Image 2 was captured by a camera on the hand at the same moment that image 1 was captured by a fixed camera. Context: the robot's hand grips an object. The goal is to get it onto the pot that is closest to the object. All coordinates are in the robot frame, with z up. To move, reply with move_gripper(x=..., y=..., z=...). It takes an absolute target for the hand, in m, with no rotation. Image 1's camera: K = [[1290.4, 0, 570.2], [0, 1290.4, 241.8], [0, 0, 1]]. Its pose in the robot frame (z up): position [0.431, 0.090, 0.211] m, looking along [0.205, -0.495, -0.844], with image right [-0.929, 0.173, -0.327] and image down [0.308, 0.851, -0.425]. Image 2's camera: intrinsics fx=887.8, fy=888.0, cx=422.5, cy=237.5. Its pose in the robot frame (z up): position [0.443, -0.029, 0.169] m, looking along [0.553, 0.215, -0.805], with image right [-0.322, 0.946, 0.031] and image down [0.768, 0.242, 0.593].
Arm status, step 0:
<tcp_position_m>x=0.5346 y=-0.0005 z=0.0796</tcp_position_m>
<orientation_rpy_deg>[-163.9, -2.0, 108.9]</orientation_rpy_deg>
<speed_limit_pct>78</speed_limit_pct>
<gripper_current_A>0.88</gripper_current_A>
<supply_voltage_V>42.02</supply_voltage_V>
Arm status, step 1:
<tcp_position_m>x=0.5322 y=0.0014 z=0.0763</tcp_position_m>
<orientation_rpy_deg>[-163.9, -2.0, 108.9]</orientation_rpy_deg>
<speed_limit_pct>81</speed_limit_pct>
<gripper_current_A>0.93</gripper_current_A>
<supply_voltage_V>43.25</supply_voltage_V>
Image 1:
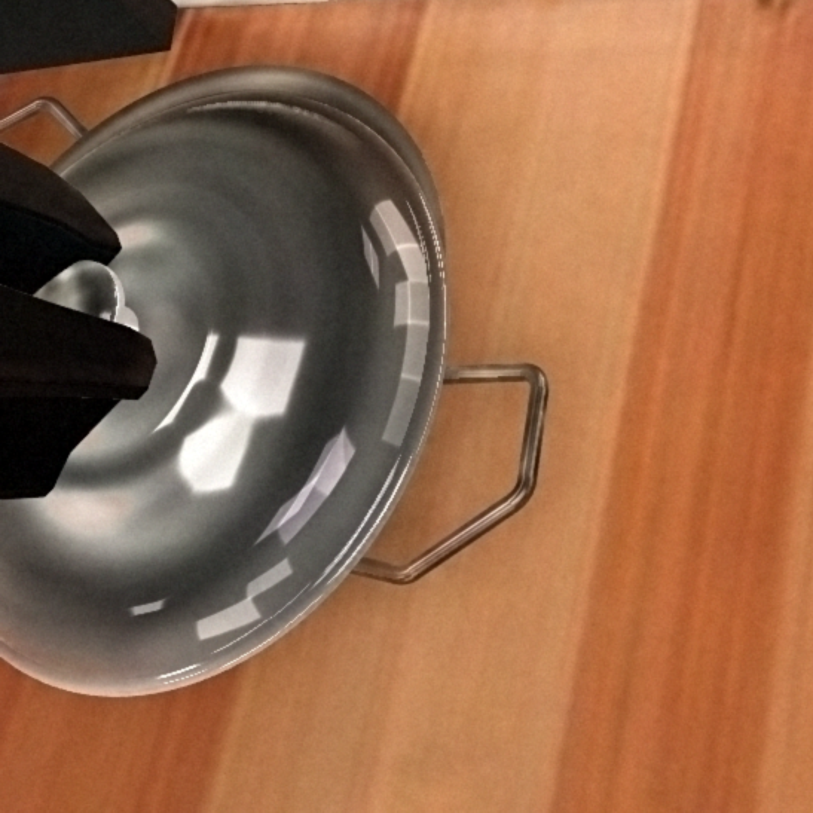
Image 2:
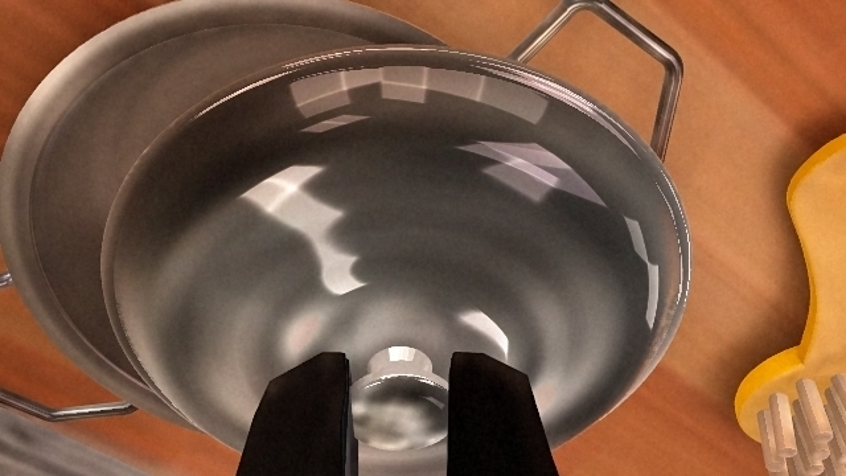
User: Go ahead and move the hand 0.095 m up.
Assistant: move_gripper(x=0.5322, y=0.0014, z=0.1713)

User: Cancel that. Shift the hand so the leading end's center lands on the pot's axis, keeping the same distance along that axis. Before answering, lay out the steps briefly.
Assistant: Now at x=0.5322 y=0.0014 z=0.0763
Move by x=0.0071 y=-0.0180 z=0.0000
x: 0.5322 + 0.0071 = 0.5393
y: 0.0014 - 0.0180 = -0.0166
z: 0.0763 + 0.0000 = 0.0763
Final answer: move_gripper(x=0.5393, y=-0.0166, z=0.0763)

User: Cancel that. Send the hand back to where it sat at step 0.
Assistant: move_gripper(x=0.5346, y=-0.0005, z=0.0796)
